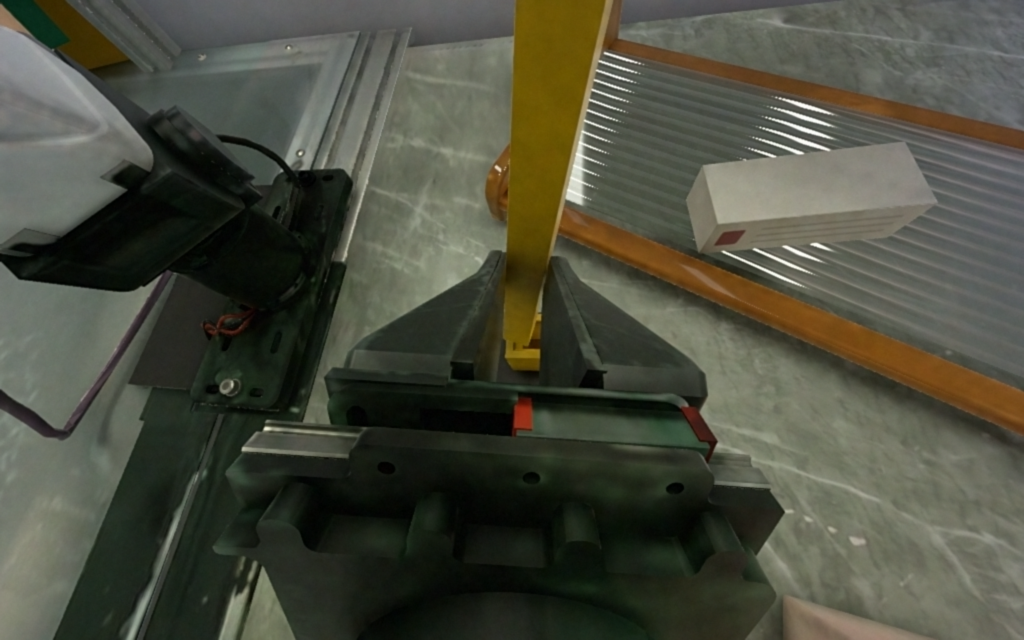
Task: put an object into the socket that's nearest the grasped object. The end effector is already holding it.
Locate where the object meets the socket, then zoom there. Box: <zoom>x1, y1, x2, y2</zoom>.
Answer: <zoom>480, 280, 580, 380</zoom>
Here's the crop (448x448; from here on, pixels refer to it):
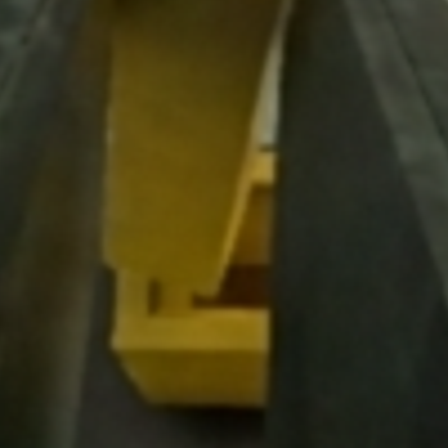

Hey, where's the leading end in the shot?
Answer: x=175, y=238

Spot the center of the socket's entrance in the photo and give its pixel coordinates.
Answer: x=222, y=248

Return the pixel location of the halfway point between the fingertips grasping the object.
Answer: x=191, y=43

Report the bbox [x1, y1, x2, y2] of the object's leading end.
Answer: [108, 176, 241, 301]

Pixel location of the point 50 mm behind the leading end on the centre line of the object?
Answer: x=203, y=38

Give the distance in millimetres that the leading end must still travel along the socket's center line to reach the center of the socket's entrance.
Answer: 4 mm

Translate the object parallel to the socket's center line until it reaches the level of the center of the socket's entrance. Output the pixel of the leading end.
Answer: x=178, y=247

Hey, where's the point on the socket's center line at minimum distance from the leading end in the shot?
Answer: x=219, y=239

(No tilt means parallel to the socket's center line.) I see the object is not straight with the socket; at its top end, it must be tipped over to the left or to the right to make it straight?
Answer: It must be tipped to the left.

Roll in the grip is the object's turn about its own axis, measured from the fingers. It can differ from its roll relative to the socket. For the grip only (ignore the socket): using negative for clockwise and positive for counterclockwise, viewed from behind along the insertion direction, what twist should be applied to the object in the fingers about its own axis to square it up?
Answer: 14.4°

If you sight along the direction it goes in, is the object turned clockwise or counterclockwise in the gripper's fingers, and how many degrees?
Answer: Clockwise, 14.4 degrees

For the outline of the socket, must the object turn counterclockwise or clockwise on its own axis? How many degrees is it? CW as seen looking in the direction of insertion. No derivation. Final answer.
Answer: counterclockwise, 14.8 deg

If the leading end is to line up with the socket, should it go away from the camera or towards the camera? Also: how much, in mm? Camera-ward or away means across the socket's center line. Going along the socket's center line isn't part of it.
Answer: towards, 2 mm

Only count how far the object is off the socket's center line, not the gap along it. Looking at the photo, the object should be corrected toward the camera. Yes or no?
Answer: Yes
